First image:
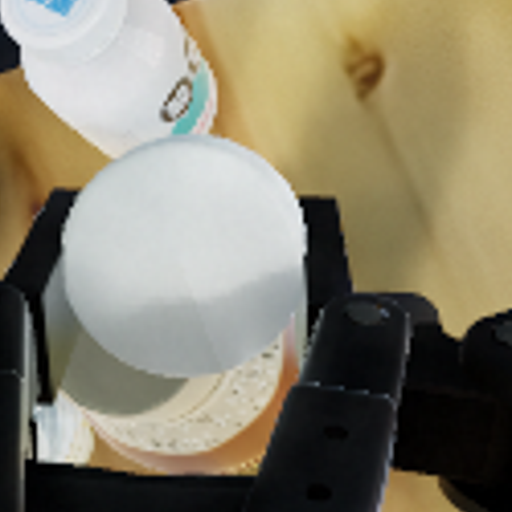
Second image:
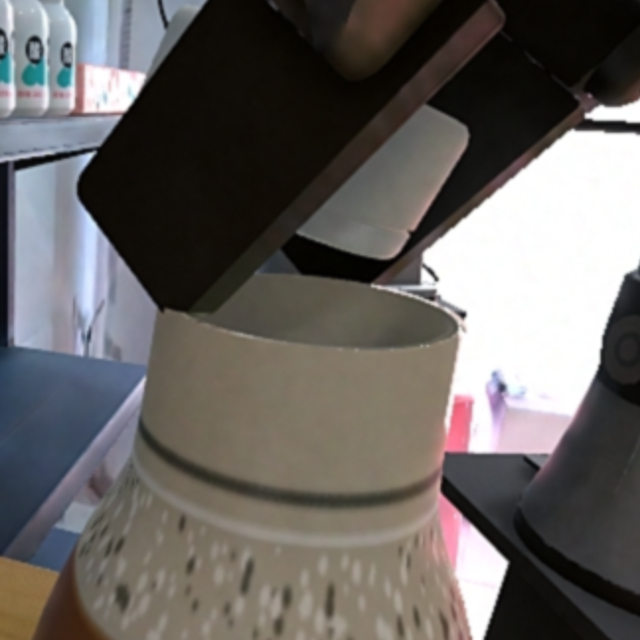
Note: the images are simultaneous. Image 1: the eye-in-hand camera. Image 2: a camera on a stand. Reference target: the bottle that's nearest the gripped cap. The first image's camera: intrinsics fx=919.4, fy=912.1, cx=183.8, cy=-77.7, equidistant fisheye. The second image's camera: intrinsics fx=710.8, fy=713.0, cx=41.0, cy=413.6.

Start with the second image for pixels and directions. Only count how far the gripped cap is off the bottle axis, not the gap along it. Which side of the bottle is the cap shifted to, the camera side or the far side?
The far side, 20.0 mm.
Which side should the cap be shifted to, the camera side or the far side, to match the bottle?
The camera side, 20.0 mm.
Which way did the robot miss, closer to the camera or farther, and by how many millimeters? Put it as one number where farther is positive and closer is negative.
+20.0 mm
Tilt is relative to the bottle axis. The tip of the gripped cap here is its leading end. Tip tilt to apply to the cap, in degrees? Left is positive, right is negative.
-21°
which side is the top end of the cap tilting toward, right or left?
right
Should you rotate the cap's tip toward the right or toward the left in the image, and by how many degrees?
Toward the right, 21°
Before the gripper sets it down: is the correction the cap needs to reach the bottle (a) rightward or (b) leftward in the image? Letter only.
a
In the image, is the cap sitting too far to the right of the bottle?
No
